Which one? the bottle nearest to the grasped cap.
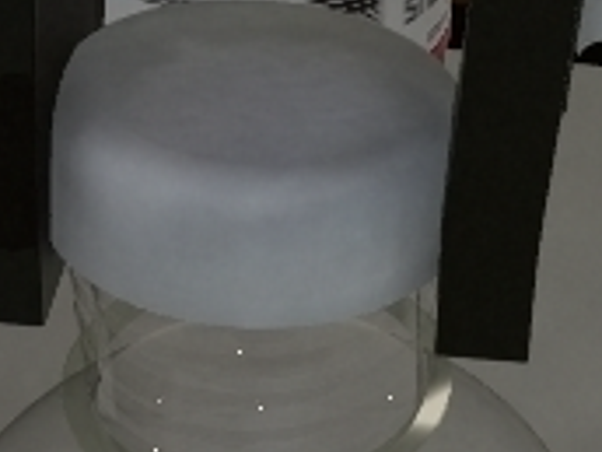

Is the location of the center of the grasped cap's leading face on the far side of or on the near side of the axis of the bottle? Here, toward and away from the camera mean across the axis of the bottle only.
Far side
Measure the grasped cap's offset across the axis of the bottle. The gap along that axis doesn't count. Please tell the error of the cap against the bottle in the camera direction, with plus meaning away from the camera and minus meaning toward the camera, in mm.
+2 mm
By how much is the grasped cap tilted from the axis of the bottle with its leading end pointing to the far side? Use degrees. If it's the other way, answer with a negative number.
-5.8
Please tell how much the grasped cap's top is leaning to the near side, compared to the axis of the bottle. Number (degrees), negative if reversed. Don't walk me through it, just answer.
-5.8
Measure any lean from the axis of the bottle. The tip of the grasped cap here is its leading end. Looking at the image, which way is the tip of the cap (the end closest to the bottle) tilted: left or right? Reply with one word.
left
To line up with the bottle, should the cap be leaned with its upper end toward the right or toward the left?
Its upper end should be leaned toward the left.
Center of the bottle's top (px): (261, 274)
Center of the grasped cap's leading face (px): (262, 217)
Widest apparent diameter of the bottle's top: 328 px
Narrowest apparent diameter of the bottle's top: 199 px
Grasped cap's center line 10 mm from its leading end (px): (267, 101)
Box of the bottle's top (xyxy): [92, 180, 420, 380]
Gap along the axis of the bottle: 4 mm
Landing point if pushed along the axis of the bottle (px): (263, 255)
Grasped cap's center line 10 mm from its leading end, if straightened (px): (260, 109)
